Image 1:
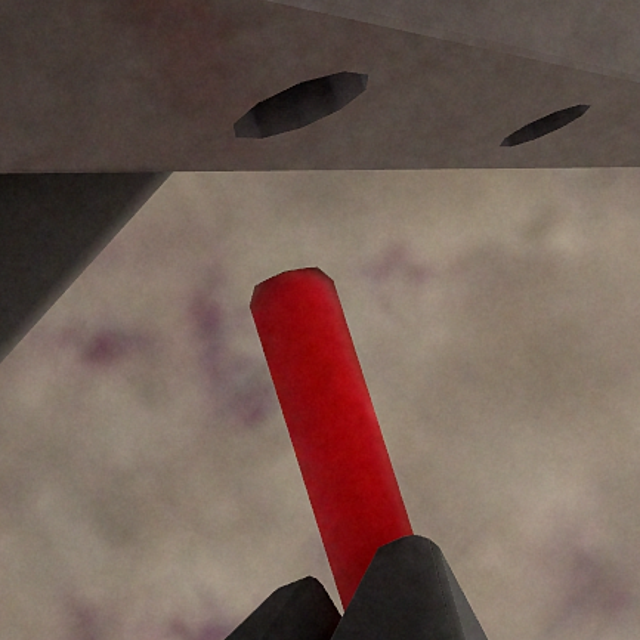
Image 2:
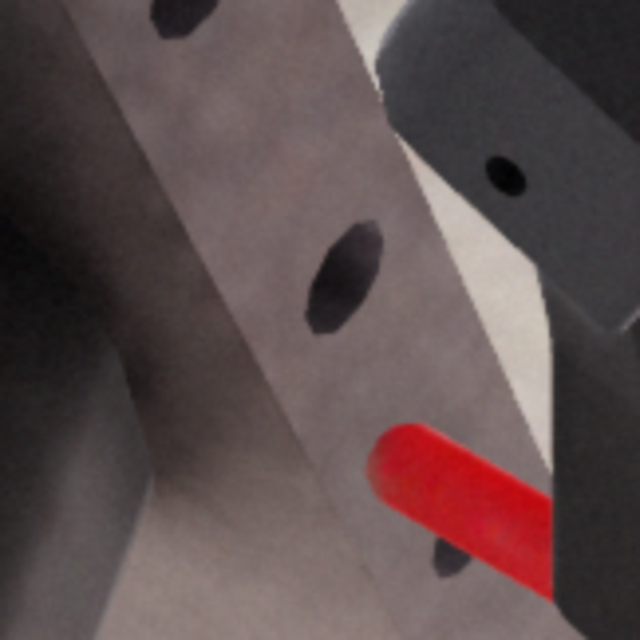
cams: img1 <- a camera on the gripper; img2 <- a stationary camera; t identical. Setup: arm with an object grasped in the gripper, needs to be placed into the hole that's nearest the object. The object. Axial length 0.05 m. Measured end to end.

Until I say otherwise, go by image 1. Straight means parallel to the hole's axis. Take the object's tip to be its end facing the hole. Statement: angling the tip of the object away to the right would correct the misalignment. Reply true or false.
false
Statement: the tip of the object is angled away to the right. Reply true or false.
true
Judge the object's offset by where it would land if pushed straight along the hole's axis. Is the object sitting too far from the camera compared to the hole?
Yes
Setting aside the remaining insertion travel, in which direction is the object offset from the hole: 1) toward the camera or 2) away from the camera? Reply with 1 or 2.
2
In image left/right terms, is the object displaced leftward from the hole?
Yes
